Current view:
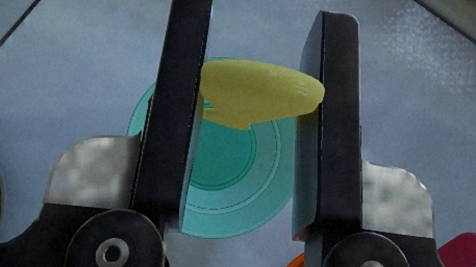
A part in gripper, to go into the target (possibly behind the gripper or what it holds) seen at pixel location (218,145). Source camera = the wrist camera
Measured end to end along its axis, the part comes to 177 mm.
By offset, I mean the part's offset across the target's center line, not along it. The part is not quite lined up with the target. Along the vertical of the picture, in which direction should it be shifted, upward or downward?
Downward
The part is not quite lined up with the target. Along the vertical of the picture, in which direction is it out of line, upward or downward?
Upward
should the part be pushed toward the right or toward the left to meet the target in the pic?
toward the left
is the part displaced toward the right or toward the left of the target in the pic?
toward the right
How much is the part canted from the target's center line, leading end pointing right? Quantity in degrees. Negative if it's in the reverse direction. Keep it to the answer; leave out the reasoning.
1
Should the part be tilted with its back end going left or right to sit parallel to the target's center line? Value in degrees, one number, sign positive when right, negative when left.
1
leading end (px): x=237, y=128
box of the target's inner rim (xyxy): [128, 60, 303, 235]
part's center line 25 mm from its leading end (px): x=240, y=126
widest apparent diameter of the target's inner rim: 178 px
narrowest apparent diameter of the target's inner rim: 172 px
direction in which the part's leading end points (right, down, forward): [-0.13, 0.16, 0.98]
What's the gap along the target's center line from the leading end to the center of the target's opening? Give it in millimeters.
Can't tell exactly when looking along the axis: probably 0 to 12 mm. A side view would settle it.
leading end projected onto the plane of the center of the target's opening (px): x=236, y=128
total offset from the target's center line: 12 mm
